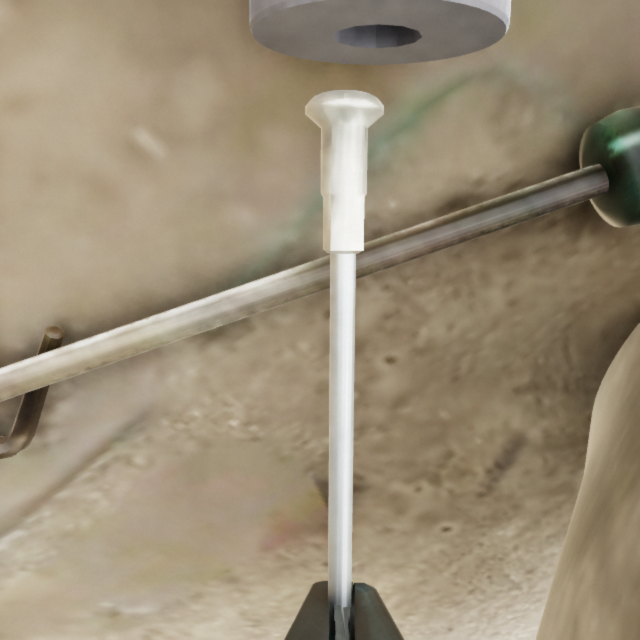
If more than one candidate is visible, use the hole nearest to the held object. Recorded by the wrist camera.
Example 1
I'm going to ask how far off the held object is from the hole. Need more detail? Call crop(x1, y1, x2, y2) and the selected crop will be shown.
crop(250, 0, 640, 390)
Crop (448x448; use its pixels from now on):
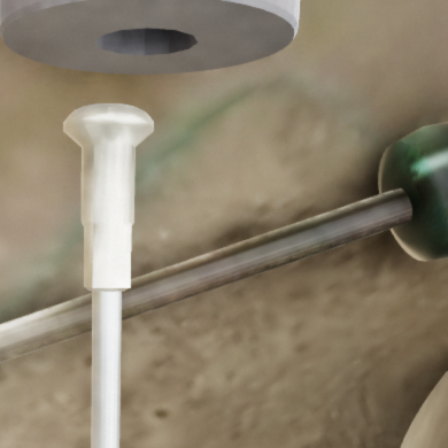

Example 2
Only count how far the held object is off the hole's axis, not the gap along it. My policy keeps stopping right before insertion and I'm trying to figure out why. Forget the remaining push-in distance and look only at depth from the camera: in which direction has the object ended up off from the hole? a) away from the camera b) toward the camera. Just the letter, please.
b
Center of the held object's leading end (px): [108, 106]
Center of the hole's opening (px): [146, 42]
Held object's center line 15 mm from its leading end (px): [107, 256]
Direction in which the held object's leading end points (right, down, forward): [0.00, -0.99, -0.16]
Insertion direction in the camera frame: [0.01, -0.98, -0.17]
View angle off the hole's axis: 76°
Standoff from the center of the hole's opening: 6.9 mm
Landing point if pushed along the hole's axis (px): [110, 33]
